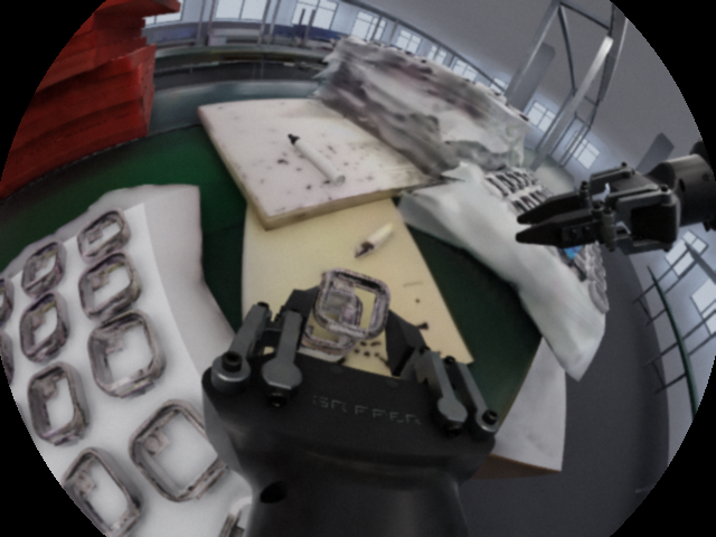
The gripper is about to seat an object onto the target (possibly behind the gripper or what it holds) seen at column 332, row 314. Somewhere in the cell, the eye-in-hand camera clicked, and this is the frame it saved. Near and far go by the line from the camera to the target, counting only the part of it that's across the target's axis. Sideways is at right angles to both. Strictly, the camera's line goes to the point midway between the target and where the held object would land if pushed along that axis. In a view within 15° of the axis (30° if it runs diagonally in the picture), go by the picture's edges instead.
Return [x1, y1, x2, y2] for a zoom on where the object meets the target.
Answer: [220, 230, 390, 400]
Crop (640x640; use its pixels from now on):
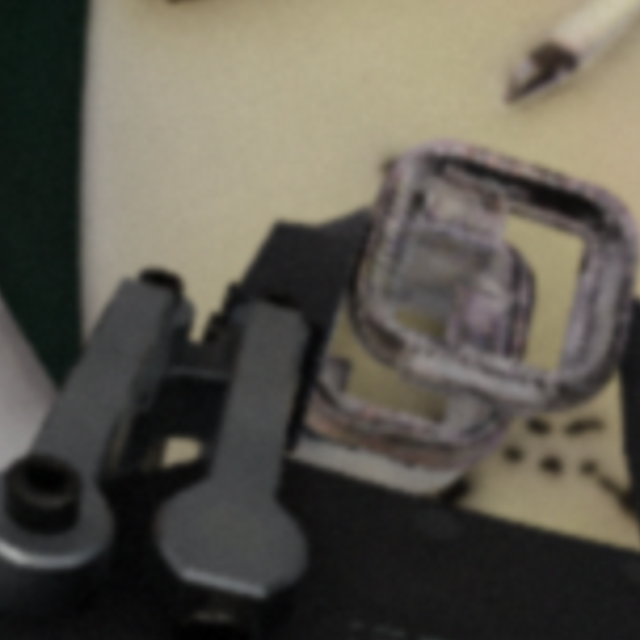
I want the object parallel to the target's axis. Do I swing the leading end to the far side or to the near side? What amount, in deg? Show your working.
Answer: If it were straight, the object would be seen about 35° from end-on
It's seen about 24° from end-on
Its top leans 35 - 24 = 11° to the near side, so its leading end points to the far side
So: 11° to the near side
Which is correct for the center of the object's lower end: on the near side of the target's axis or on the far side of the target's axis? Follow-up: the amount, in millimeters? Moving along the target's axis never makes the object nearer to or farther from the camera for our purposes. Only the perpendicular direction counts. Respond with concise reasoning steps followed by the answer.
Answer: Leading end at x=491, y=284, target at x=423, y=316
Gap along the axis ≈ 9.4 mm
Pushed straight on, it lands at x=478, y=308
Its miss has a component of 31.8 px to the far side
Scale that way ≈ 4.46 px/mm
Offset = 31.8 / 4.46 = 7.1 mm
So: 7.1 mm to the far side
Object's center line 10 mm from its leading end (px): x=504, y=265
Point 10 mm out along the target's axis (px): x=435, y=290
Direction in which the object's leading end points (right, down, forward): [-0.25, 0.47, 0.85]
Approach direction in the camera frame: [-0.30, 0.61, 0.73]
